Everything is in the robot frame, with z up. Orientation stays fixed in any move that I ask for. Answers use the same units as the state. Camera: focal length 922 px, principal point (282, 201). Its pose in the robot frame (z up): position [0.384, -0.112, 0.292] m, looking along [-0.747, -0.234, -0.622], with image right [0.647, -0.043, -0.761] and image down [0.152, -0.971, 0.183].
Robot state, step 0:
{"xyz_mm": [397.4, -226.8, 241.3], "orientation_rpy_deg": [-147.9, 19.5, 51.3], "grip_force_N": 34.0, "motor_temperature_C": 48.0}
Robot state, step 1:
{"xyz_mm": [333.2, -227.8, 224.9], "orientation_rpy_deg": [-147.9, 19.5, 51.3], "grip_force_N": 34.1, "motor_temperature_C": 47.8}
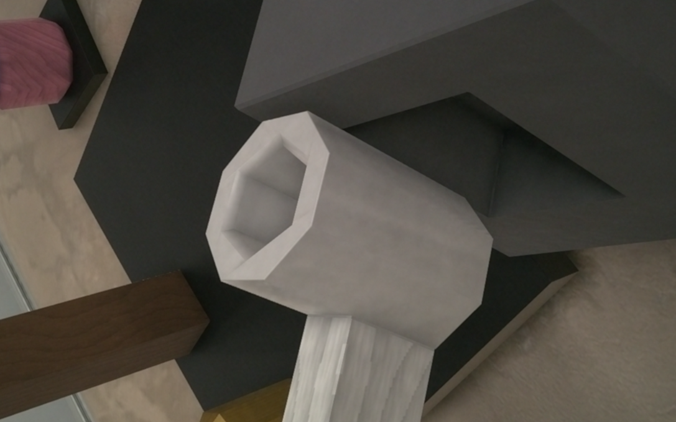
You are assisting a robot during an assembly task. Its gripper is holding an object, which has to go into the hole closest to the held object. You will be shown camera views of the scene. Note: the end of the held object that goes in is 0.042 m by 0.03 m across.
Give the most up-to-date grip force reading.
34.1 N

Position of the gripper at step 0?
[397.4, -226.8, 241.3]
